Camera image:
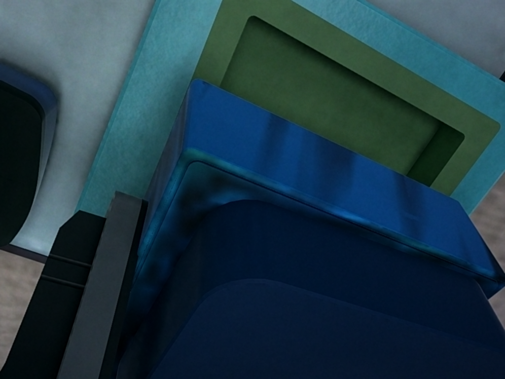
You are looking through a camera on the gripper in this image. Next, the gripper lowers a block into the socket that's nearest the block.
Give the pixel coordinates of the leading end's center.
(269,245)
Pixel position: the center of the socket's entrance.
(305,181)
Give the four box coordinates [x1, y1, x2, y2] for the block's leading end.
[96, 75, 465, 346]
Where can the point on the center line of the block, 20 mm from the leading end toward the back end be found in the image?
(277,313)
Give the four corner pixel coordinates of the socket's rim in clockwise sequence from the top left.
(251,14), (469,131), (345,303), (150,229)
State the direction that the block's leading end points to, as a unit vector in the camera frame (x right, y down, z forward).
[-0.05, -0.62, 0.79]
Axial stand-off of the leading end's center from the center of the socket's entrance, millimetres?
28 mm
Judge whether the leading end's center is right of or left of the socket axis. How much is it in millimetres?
left, 14 mm
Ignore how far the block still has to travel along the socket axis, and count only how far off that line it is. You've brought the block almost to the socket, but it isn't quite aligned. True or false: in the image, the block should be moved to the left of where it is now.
False
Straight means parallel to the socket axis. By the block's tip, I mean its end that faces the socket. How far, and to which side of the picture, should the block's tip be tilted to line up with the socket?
4.4° to the left
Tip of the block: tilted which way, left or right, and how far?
4.4° to the right
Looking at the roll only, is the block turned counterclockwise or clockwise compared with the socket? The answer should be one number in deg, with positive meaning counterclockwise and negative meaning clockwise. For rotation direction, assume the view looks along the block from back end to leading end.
0.1
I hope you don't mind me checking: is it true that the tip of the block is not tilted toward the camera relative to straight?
No
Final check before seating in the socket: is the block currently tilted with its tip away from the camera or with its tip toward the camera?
It is tilted with its tip 11.4° toward the camera.
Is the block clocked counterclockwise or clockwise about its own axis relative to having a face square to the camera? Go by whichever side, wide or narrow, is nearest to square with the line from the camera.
clockwise
